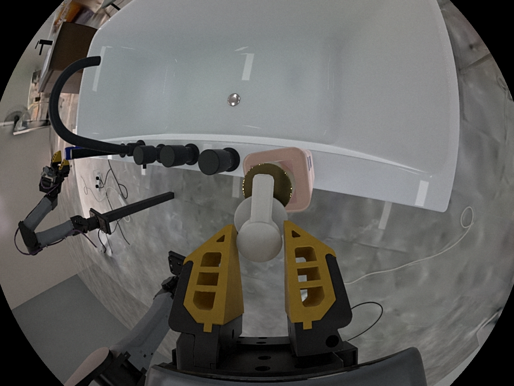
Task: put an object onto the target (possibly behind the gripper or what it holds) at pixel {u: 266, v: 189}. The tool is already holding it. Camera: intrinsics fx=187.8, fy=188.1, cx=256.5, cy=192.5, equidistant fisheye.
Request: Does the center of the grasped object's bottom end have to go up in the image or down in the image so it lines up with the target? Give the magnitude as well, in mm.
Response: 23.4 mm up
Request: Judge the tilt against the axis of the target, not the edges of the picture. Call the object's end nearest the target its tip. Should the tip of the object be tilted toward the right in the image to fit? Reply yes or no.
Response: yes
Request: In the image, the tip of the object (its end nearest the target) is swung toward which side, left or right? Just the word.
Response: left
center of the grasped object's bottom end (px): (261, 220)
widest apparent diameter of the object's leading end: 53 px
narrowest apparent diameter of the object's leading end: 49 px
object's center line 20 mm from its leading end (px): (260, 231)
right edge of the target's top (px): (292, 191)
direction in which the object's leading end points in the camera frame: [0.05, -0.23, 0.97]
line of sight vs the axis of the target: 20°
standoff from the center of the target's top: 8.0 mm
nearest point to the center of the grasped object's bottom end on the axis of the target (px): (263, 191)
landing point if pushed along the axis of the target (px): (263, 217)
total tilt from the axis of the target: 16°
